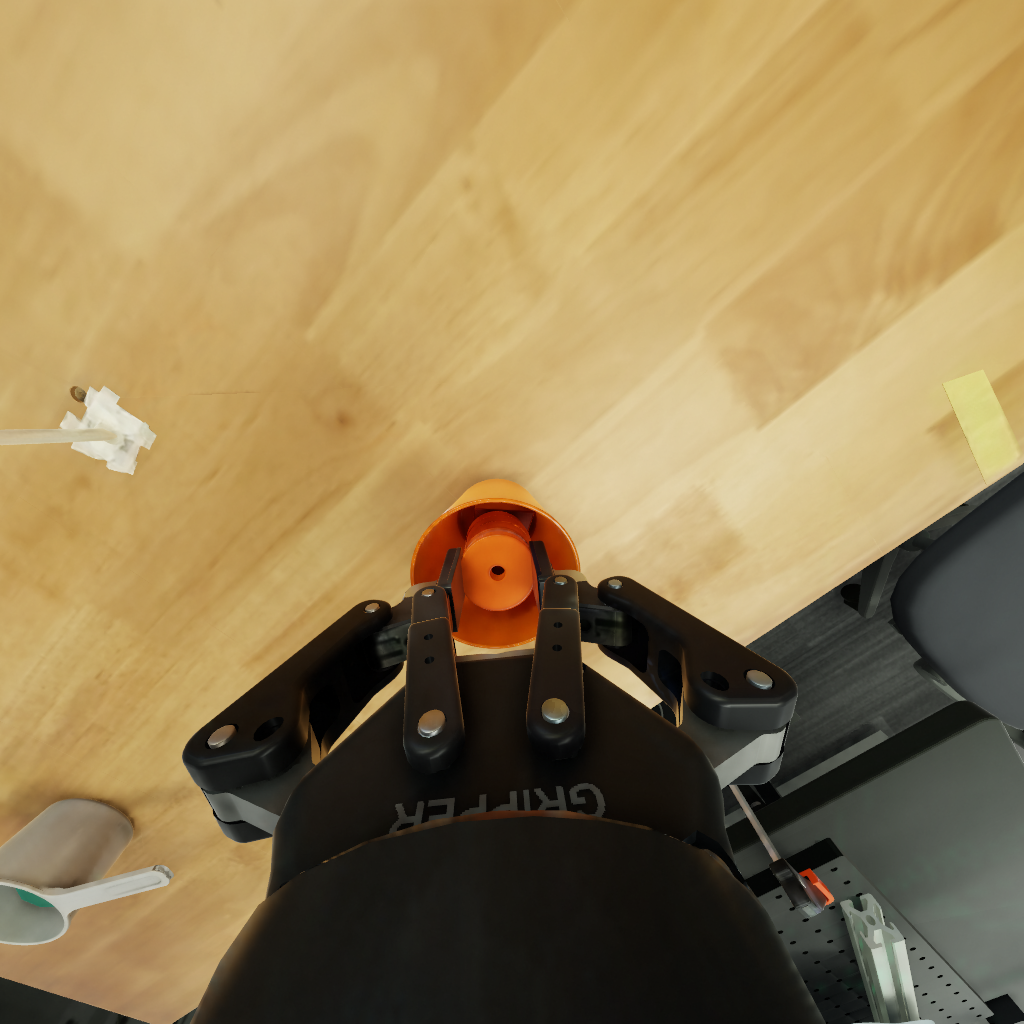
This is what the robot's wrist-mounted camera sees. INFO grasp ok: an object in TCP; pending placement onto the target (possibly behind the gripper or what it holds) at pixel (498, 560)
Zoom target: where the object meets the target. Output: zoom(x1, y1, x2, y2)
zoom(430, 490, 580, 640)
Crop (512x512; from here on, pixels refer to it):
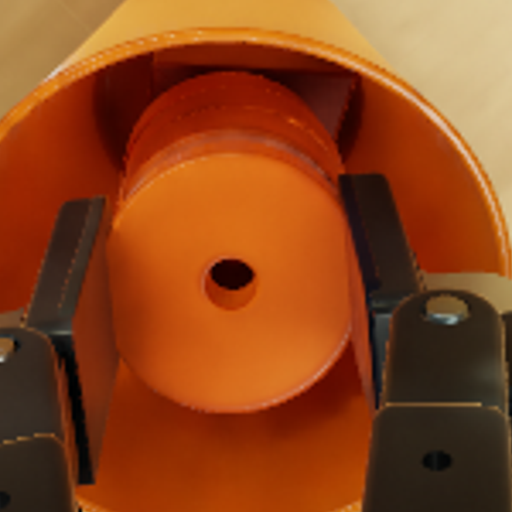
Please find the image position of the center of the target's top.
[233, 242]
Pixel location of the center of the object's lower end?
[233, 265]
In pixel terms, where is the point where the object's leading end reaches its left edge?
[105, 265]
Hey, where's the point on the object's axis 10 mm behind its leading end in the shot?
[232, 284]
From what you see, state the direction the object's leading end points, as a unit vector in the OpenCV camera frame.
[-0.03, -0.10, 0.99]
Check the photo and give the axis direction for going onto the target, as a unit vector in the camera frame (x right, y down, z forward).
[-0.04, -0.33, 0.94]
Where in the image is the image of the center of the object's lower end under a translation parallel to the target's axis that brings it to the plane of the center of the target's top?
[233, 241]
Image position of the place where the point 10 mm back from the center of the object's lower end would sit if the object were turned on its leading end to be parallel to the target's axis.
[232, 300]
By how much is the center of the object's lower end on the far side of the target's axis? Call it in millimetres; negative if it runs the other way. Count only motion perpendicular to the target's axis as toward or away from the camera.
-0.1
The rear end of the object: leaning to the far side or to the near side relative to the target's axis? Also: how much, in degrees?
Near side, 13°
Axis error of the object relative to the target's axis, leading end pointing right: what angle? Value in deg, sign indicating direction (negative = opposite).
1
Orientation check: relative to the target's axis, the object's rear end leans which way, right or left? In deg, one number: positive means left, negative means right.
1
